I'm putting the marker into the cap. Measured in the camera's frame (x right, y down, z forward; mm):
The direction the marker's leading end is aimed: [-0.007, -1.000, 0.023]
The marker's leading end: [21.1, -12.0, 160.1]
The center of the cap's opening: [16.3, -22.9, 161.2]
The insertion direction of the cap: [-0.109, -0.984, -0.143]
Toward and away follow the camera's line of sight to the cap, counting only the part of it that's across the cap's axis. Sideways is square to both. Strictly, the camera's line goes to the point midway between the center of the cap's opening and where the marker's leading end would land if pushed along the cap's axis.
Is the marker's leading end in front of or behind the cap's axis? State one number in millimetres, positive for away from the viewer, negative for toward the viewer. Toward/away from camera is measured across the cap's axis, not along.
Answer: -2.2

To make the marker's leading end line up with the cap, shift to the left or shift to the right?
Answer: left

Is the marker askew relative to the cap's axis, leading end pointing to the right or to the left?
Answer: right

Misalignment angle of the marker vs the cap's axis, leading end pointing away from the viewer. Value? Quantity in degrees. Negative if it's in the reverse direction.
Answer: 10.2
